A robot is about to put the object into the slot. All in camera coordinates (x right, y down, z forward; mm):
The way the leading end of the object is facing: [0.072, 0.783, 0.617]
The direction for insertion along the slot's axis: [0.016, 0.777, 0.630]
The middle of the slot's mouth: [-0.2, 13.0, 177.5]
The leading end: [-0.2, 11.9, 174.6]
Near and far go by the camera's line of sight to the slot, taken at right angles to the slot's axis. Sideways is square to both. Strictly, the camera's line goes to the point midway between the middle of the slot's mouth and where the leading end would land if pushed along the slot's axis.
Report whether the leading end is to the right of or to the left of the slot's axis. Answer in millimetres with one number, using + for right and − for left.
0.0
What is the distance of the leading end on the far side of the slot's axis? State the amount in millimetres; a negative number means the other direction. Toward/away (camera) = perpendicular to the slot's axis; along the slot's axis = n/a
-1.6
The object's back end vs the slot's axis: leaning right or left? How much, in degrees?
3° left
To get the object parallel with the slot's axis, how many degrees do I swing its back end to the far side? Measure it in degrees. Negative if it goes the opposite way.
-1
